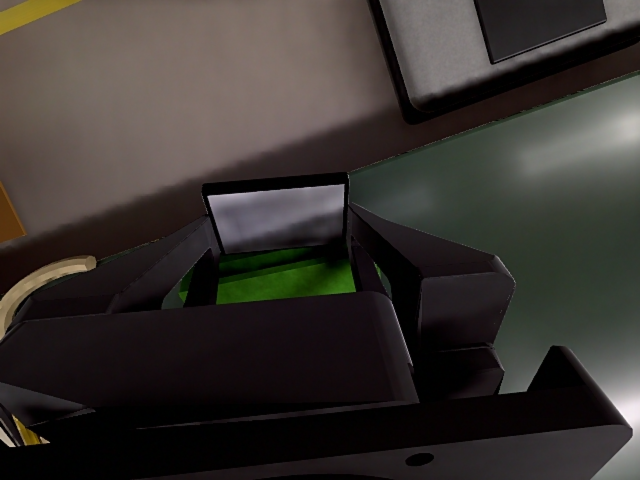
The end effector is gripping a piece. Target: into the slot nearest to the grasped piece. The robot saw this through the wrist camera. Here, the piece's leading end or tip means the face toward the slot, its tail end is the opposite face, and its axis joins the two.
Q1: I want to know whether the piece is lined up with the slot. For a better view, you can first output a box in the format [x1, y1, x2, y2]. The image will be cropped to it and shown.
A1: [120, 40, 460, 380]
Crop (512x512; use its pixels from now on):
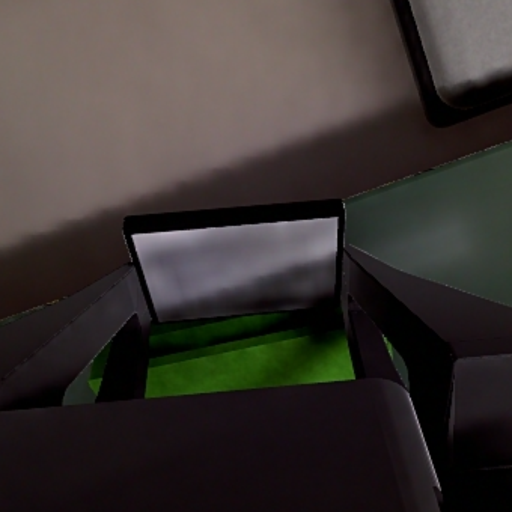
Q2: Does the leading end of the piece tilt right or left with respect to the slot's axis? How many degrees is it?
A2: Left, 8°
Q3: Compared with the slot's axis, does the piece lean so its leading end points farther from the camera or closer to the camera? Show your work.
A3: Leading end at (247, 309)
30 mm back along its center line: (236, 224)
If it were straight, that would be at (214, 220)
The difference has a component of 9.2 px closer to the camera
At about 2.36 px/mm, that's 9.2 / 2.36 = 3.9 mm
Its tail end leans asin(3.9 / 30) = 7° that way, so its leading end points farther from the camera
So: Farther
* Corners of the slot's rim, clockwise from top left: (128, 340), (312, 302), (316, 324), (124, 363)
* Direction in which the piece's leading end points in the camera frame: [0.02, 0.67, 0.74]
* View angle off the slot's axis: 47°
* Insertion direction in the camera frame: [0.19, 0.71, 0.68]
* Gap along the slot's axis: 5.0 mm
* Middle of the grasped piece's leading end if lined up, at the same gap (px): (214, 320)
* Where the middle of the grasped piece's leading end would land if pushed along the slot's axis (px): (251, 322)
